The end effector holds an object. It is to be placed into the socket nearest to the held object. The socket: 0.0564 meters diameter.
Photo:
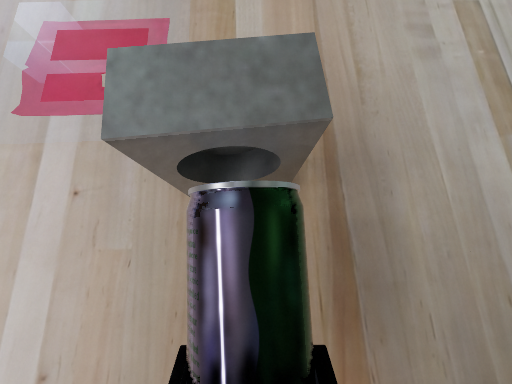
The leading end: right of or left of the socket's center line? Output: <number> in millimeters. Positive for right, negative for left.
6
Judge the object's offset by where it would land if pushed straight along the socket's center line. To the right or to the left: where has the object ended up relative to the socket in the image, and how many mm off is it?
To the right, 6 mm
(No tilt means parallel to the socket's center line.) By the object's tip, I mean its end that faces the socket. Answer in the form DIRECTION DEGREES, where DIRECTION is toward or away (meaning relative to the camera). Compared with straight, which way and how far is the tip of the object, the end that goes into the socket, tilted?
toward 7
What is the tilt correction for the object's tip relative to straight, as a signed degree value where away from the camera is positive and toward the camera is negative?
+7°
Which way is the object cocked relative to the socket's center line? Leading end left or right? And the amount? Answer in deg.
3 deg right
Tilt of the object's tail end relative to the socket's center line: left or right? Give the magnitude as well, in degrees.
3 deg left
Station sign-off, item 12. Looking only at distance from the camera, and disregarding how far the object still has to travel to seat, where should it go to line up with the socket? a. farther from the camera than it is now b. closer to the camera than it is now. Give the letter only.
a
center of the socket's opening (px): (230, 169)
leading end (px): (245, 189)
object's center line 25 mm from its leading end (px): (247, 243)
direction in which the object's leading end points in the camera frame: [-0.04, -0.99, 0.11]
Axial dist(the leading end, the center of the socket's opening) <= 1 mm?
no
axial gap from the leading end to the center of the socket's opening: 16 mm
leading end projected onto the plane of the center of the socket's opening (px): (241, 157)
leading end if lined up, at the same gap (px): (233, 197)
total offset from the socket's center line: 17 mm
